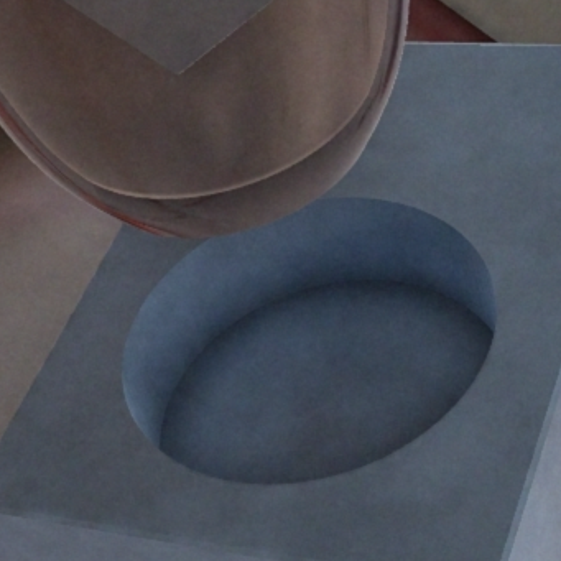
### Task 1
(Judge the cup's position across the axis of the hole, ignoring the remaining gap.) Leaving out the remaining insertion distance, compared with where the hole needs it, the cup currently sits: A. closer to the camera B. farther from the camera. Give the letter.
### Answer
B

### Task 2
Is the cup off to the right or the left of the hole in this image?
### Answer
The left

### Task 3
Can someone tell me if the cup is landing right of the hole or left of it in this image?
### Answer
It's landing left of it.

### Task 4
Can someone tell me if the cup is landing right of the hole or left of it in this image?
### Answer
It's landing left of it.
